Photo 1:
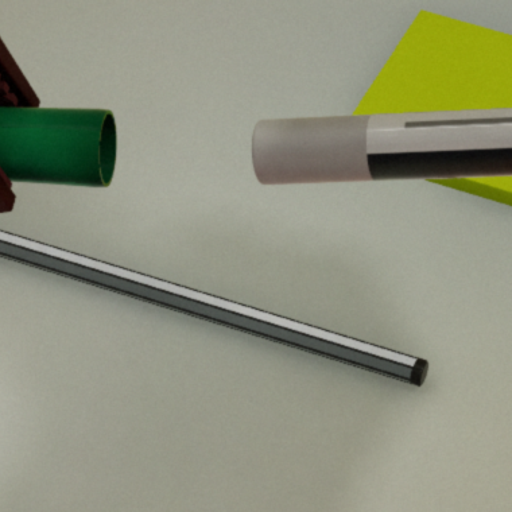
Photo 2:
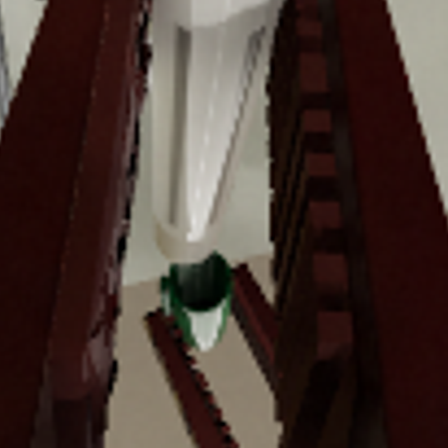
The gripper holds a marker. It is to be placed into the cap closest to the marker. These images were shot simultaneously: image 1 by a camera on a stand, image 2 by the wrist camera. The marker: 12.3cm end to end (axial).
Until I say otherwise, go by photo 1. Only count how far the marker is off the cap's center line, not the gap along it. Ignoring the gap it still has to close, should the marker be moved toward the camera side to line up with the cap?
Yes
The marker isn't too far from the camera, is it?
Yes, it is.
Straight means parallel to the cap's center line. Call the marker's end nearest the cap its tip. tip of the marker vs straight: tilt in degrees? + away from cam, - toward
+6°
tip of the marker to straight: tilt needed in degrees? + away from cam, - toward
-6°
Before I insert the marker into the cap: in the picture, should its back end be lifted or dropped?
Dropped
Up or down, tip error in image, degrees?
Down 5°
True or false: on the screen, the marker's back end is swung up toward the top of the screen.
True
